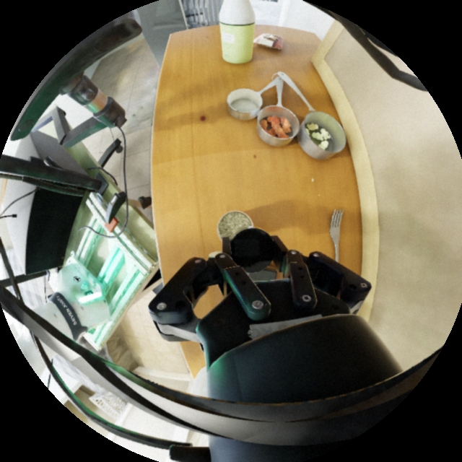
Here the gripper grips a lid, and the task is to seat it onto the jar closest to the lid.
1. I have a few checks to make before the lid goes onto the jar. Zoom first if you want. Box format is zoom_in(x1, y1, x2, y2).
zoom_in(180, 170, 300, 290)
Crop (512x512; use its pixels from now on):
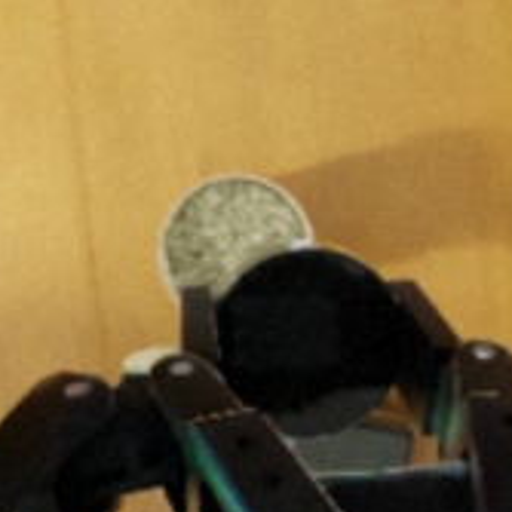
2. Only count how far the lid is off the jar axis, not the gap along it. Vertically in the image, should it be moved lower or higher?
Higher
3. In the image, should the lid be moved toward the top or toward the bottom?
Top
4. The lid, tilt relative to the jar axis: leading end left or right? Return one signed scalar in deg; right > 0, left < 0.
-3
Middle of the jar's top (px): (235, 251)
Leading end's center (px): (301, 333)
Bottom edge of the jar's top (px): (235, 321)
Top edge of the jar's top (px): (235, 181)
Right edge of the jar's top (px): (305, 252)
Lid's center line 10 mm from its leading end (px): (307, 345)
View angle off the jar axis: 2 degrees
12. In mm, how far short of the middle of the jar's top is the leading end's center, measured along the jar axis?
Can't tell exactly when looking along the axis: roughly 11 to 30 mm. A look from the side would settle it.
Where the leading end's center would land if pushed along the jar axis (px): (294, 322)
